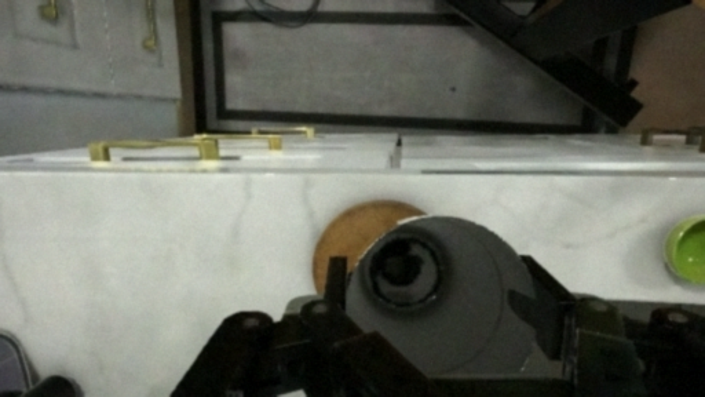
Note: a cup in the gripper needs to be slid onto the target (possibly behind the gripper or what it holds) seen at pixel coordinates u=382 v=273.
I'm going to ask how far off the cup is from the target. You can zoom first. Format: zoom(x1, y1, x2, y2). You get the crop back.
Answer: zoom(260, 17, 640, 397)
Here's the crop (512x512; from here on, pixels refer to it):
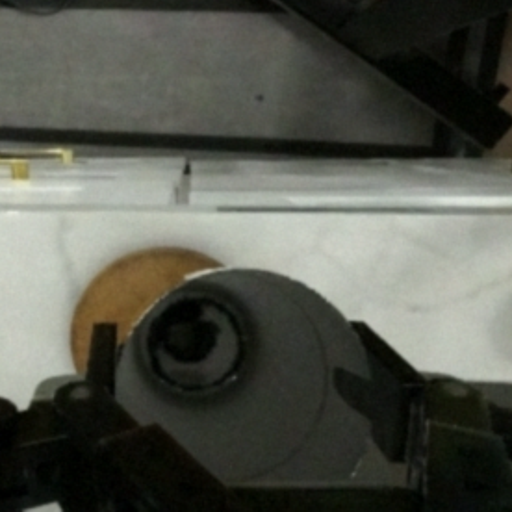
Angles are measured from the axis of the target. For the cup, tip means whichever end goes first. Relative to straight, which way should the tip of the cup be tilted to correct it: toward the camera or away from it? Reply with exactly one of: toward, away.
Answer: toward
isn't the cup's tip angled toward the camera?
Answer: no
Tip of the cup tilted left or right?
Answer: Left
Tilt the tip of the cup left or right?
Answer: Right
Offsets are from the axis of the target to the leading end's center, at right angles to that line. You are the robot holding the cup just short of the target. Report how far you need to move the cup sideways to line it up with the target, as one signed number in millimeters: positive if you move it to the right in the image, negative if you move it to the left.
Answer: -13.3 mm
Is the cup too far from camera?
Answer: No
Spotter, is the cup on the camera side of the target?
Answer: Yes
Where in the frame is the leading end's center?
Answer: x=194, y=342
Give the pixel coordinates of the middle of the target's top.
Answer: x=165, y=346
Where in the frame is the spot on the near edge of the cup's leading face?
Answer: x=196, y=287
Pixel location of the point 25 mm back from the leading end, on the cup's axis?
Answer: x=202, y=352
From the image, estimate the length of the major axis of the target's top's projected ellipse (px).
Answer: 196
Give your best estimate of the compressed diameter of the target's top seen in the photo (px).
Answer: 182
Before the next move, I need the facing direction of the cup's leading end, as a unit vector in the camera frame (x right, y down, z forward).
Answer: [0.00, 0.03, 1.00]
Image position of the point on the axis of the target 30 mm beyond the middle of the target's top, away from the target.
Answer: x=162, y=370
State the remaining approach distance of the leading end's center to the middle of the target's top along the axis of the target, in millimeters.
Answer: Unclear at this size: roughly 10 to 39 mm. A closer look would settle it.
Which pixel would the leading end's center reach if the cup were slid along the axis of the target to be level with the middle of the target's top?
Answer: x=193, y=316
